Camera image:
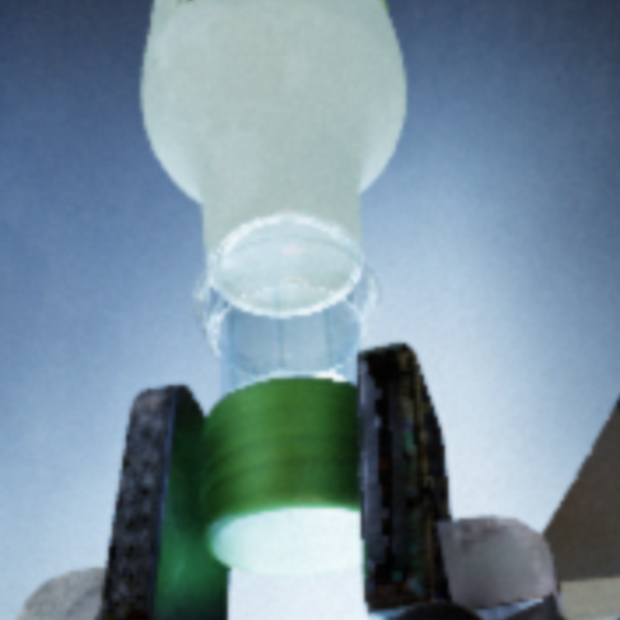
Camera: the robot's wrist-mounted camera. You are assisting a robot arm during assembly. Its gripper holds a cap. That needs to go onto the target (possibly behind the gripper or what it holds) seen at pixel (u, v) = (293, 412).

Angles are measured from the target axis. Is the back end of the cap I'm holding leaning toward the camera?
No.
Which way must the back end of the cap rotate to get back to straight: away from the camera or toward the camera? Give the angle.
Toward the camera, 4°
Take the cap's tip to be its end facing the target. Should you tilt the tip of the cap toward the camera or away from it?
away
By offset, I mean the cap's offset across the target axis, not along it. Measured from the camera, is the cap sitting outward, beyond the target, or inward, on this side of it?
Inward
